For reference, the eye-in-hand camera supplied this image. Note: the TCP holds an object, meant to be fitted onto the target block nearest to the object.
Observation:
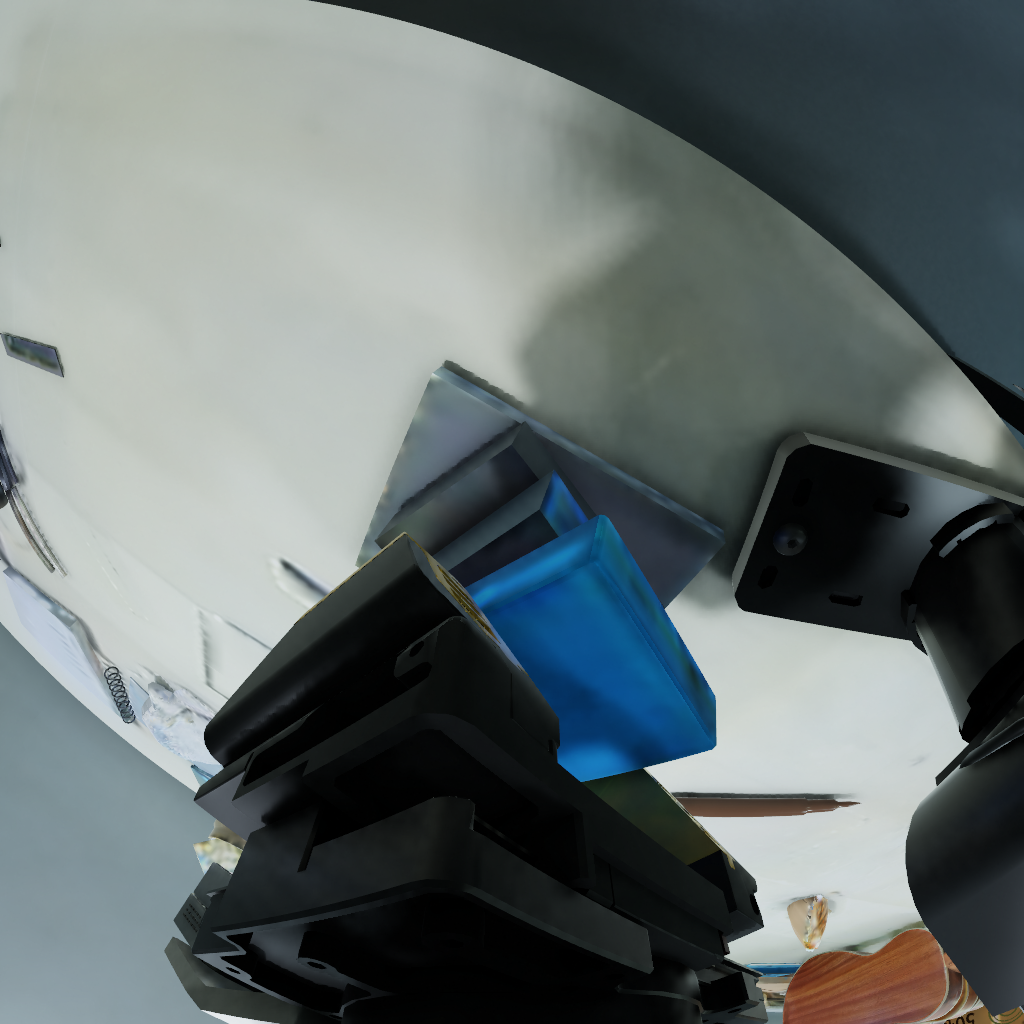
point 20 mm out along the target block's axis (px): [497, 692]
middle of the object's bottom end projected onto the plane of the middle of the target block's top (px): [534, 640]
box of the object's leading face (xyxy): [347, 511, 730, 761]
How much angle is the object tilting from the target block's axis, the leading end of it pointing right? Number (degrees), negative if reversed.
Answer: 1
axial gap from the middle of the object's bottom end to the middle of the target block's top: 13 mm
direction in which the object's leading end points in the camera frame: [0.25, -0.50, 0.83]
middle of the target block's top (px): [513, 644]
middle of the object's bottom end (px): [525, 671]
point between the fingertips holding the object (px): [521, 681]
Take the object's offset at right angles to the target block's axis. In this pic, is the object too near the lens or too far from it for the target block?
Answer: Too near
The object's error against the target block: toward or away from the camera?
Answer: Toward
